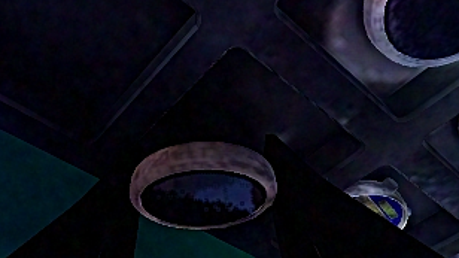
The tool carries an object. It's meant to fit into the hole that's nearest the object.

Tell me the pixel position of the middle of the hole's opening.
x=243, y=154
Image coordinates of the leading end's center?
x=203, y=176
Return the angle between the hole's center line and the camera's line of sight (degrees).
46.7 degrees
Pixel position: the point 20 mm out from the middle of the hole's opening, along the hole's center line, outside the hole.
x=252, y=206
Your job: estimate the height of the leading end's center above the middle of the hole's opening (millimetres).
9.6 mm
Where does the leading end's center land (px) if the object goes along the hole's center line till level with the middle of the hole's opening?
x=202, y=154
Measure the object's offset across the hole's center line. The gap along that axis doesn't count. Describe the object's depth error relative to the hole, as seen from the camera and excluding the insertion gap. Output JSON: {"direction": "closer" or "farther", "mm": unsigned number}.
{"direction": "closer", "mm": 2.2}
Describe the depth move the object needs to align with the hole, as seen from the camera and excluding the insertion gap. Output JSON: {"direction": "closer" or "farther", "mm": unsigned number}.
{"direction": "farther", "mm": 2.2}
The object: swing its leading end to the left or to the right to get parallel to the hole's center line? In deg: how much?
left, 0.9 degrees
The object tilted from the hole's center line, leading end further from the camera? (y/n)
no
